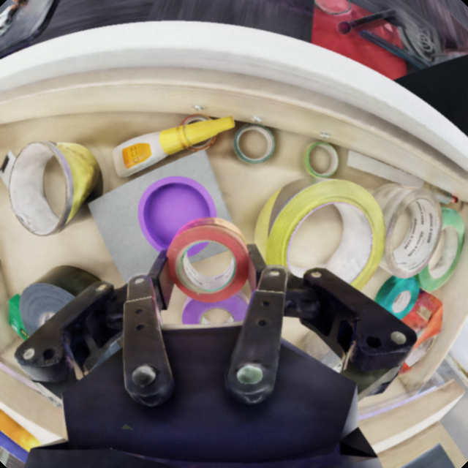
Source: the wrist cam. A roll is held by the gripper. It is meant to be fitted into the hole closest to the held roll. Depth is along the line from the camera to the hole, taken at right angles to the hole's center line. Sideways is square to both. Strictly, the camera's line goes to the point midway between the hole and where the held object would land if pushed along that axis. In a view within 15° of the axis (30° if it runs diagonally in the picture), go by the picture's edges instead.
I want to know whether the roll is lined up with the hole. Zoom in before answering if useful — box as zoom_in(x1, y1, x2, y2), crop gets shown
zoom_in(130, 130, 330, 330)
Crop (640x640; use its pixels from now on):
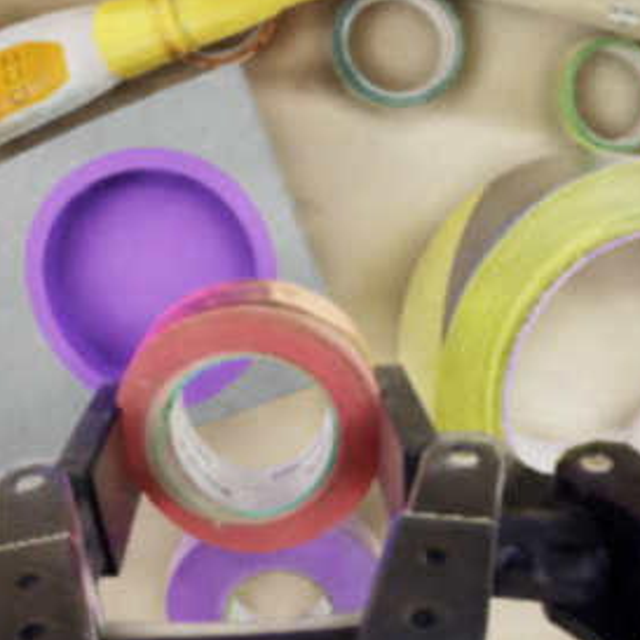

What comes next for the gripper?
Tilt the roll's tail end 2.6° left and 3.4° to the near side, pivoting on its leading end. Move the roll 32.5 mm left and 4.1 mm to the near side. Then push it straight in.

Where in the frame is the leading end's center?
(254, 400)

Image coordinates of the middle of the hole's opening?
(146, 284)

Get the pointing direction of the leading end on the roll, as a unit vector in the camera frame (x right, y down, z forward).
[-0.08, -0.34, 0.94]

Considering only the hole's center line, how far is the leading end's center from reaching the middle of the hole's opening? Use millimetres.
33.5 mm

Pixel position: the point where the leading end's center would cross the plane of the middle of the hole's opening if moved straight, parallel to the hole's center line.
(260, 351)

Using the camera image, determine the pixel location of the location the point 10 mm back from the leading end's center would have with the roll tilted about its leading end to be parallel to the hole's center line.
(252, 419)
